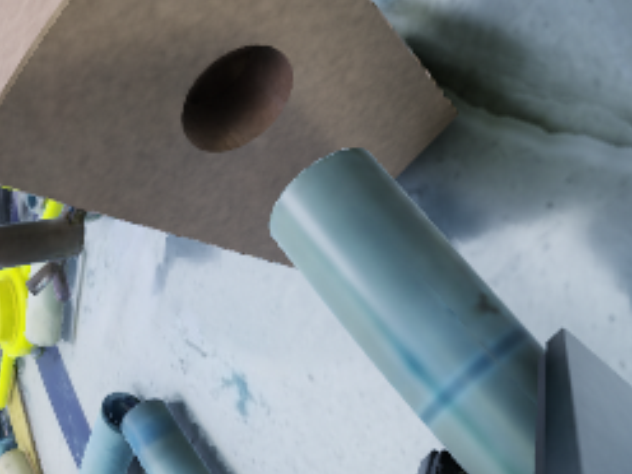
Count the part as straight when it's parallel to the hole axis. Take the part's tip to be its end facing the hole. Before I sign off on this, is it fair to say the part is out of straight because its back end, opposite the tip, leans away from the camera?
Yes
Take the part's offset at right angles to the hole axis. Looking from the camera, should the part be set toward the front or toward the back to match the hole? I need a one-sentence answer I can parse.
It should be set toward the front.
